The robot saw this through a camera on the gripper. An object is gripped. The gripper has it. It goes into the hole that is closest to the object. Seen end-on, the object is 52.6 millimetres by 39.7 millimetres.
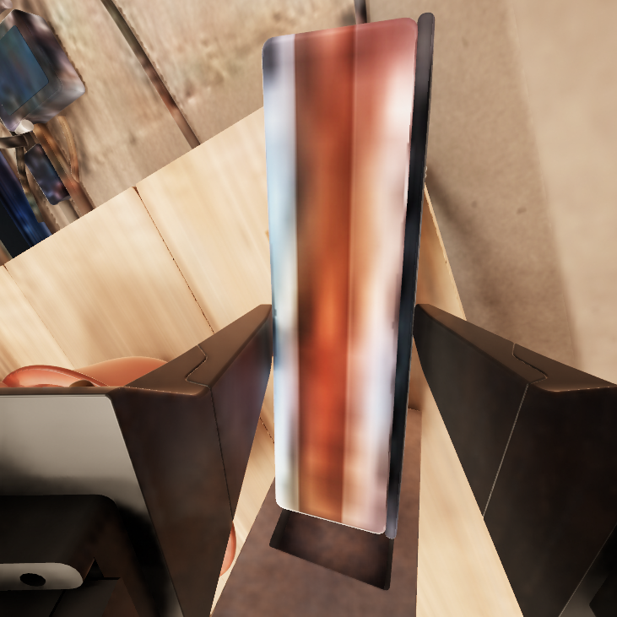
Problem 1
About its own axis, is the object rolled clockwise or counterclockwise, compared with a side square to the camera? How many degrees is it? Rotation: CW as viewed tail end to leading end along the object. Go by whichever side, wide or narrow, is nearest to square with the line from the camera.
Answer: 11° clockwise
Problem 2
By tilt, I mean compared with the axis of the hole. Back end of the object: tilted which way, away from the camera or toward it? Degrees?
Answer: Away from the camera, 11°
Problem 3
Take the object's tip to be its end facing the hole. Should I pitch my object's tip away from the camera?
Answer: Yes.
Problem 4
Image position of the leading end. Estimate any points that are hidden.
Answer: [350, 466]
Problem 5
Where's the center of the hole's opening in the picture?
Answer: [344, 492]
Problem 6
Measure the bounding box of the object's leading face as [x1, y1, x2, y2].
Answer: [276, 418, 405, 542]
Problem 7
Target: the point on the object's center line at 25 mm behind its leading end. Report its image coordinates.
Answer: [352, 409]
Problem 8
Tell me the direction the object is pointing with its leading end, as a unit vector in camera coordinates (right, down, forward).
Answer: [-0.01, 0.97, 0.24]
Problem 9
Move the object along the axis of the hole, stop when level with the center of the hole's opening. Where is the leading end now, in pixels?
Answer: [346, 492]
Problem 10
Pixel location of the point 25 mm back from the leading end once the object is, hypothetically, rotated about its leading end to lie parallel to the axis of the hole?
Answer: [357, 419]
